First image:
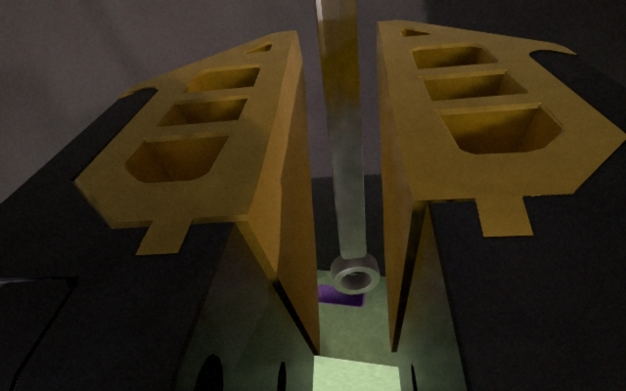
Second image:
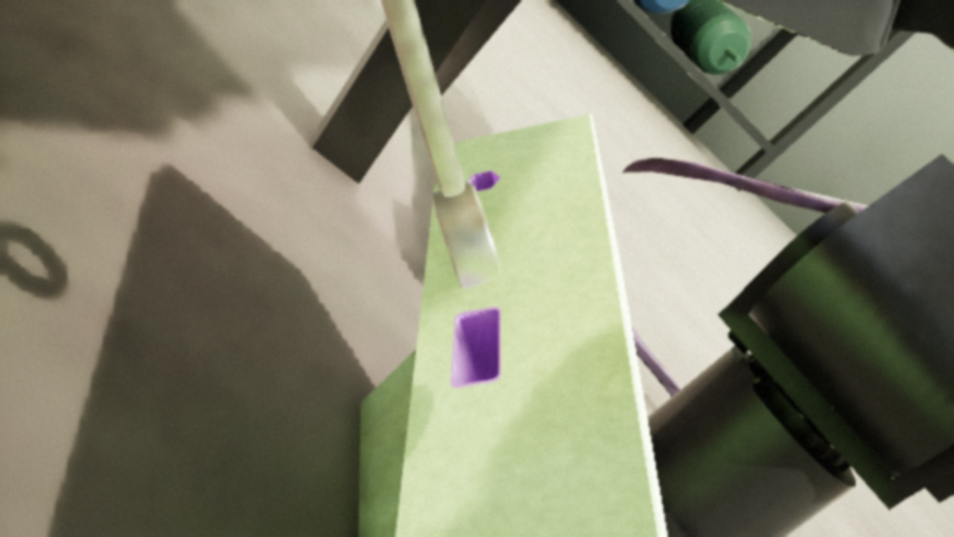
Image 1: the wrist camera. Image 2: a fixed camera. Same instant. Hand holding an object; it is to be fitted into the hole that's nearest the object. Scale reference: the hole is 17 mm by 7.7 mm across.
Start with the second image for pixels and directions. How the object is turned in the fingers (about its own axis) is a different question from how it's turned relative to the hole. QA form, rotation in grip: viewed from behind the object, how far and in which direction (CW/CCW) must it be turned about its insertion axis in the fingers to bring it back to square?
6° CW
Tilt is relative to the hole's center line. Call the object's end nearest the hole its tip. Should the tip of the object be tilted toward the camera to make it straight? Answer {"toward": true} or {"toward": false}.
{"toward": true}
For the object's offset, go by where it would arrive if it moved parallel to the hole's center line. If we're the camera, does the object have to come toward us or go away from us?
toward us
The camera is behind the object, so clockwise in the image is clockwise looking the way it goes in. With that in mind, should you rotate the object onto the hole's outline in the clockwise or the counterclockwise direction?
Rotate it in the clockwise direction.
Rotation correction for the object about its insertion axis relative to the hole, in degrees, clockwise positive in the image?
+14
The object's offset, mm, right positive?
3.9 mm
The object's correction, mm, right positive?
-3.9 mm
